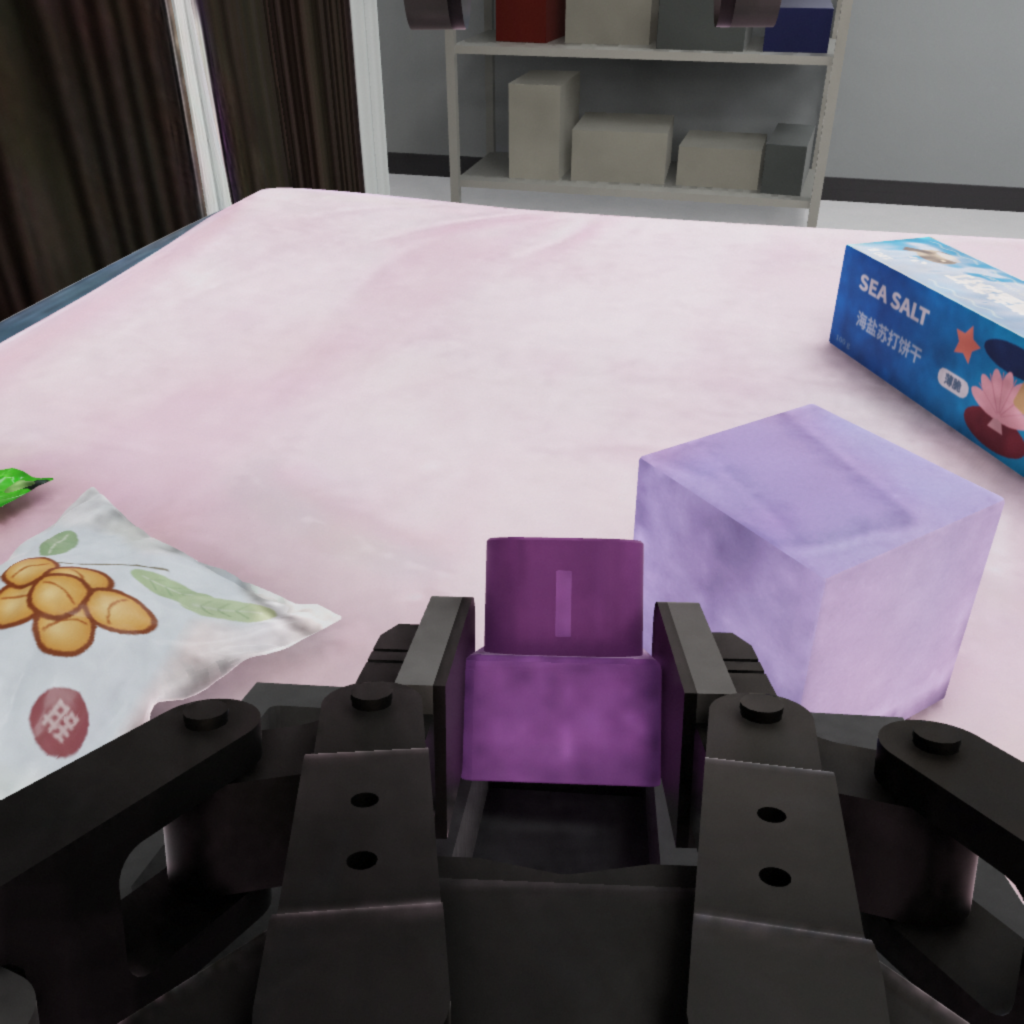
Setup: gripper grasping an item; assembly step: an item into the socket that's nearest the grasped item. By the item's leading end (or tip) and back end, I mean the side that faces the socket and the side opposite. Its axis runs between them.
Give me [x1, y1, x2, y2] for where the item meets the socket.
[100, 394, 730, 1024]
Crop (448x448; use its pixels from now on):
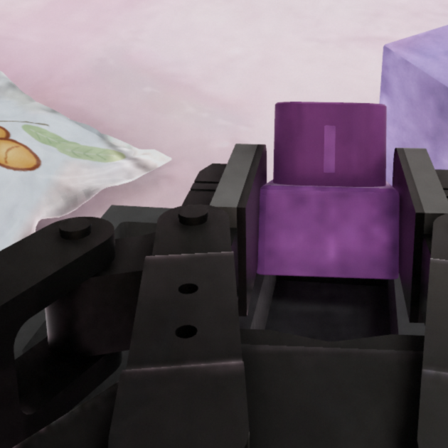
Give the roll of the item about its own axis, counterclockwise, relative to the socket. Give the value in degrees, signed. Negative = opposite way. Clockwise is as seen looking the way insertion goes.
1.4
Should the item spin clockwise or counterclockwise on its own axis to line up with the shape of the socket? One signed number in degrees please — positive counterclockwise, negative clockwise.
-1.4
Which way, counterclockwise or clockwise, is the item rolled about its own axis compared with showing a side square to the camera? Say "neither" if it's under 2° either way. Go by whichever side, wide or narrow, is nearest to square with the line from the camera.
neither
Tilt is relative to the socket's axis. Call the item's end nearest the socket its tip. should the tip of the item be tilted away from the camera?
yes
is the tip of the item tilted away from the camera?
no
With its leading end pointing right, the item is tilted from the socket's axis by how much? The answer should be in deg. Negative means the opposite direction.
0.7
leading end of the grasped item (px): x=329, y=252
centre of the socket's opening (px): x=327, y=292
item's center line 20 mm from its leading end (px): x=330, y=173
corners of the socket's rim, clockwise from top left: x=276, y=229, x=390, y=236, x=402, y=384, x=238, y=372
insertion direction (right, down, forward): [-0.01, 0.97, 0.25]
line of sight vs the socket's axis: 59.0°
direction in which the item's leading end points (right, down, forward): [-0.02, 1.00, -0.08]
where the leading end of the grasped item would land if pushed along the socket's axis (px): x=328, y=291
